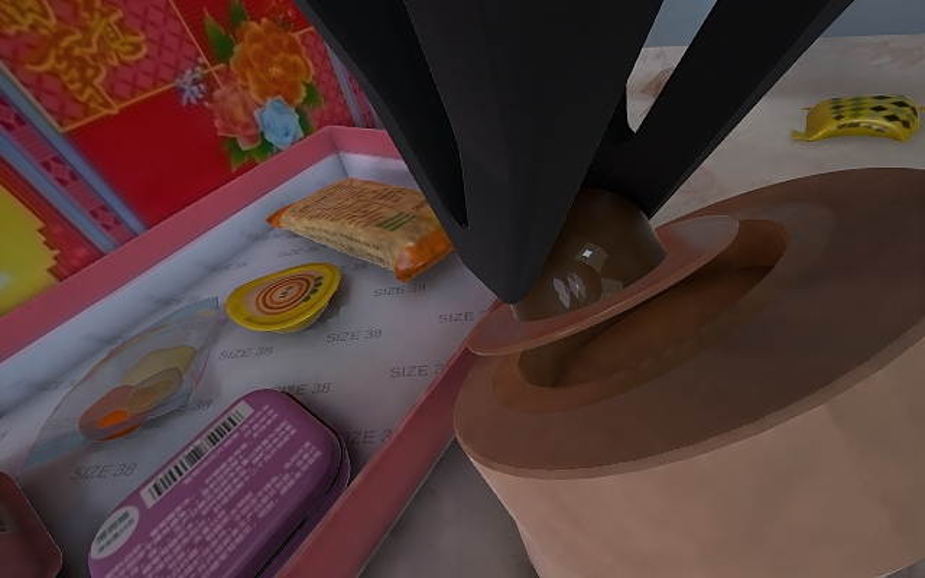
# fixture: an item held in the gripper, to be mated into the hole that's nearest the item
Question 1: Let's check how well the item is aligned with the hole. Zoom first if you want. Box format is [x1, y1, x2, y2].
[320, 40, 840, 560]
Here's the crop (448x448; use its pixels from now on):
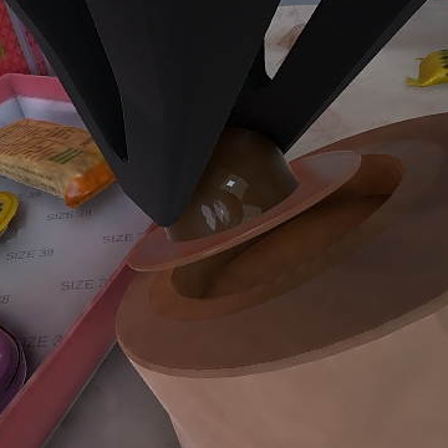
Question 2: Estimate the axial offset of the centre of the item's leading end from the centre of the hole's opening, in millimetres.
7.6
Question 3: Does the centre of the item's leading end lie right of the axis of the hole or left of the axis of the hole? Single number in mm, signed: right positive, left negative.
-5.3
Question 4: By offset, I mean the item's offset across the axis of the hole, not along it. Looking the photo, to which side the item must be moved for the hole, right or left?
Right
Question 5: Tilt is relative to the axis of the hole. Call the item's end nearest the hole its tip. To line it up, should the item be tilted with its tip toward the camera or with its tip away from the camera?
Tilt it 2.8° with its tip away from the camera.
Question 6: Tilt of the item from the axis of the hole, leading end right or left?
left
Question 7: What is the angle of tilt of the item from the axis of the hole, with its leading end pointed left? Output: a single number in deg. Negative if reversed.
6.3
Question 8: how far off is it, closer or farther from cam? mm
closer, 3.8 mm
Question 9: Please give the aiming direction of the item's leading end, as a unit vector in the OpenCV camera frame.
[0.46, 0.88, 0.11]
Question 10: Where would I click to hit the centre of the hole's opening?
x=271, y=221
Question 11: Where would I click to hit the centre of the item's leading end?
x=233, y=210
